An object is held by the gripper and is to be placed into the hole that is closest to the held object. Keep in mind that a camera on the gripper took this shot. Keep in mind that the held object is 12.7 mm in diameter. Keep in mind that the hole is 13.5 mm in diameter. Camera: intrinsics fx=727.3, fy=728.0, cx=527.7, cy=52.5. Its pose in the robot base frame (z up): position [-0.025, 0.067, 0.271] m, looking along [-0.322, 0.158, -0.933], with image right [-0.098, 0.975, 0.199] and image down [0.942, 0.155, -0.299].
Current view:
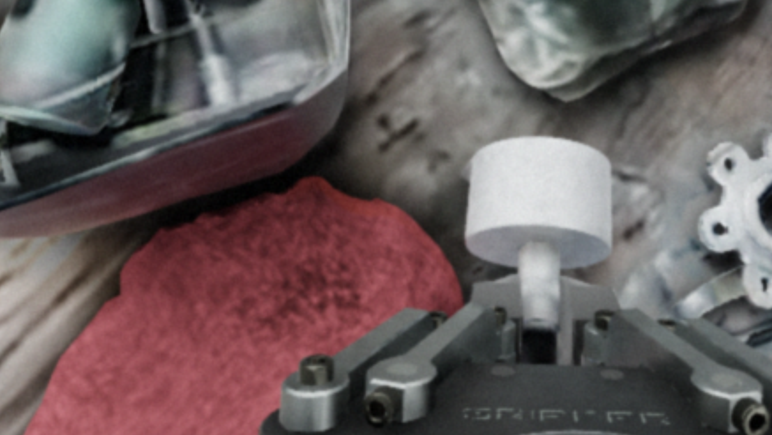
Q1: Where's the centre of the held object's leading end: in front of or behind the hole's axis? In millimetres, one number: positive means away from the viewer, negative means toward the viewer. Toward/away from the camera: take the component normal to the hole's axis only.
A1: -5
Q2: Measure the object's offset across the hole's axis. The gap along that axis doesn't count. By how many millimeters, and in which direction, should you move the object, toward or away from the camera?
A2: 5 mm away from the camera
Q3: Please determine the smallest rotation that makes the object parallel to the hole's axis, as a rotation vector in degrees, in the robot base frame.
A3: [0, 16, 2]
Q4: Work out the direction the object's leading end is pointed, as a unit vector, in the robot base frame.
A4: [-0.87, 0.03, -0.50]
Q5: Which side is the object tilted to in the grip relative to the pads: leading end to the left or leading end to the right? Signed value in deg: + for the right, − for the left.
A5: 0
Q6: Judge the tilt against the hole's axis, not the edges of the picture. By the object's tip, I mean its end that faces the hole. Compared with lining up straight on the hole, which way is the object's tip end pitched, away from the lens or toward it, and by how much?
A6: Away from the lens, 16°
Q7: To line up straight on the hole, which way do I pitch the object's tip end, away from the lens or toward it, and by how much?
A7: Toward the lens, 16°
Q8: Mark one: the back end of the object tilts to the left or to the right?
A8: right
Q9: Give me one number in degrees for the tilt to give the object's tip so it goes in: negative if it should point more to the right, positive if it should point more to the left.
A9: -2°
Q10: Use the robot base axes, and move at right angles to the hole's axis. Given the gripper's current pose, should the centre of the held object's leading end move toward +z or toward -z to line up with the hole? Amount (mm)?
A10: 5 mm -z
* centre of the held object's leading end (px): (539, 249)
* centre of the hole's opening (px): (537, 249)
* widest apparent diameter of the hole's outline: 42 px
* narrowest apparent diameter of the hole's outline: 13 px
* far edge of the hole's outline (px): (537, 255)
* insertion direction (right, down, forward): [0.05, -0.85, 0.53]
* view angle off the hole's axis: 73°
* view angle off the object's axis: 57°
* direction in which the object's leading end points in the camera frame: [0.02, -0.66, 0.75]
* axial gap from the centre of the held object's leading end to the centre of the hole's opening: 1 mm
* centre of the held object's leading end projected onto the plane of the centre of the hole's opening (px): (539, 244)
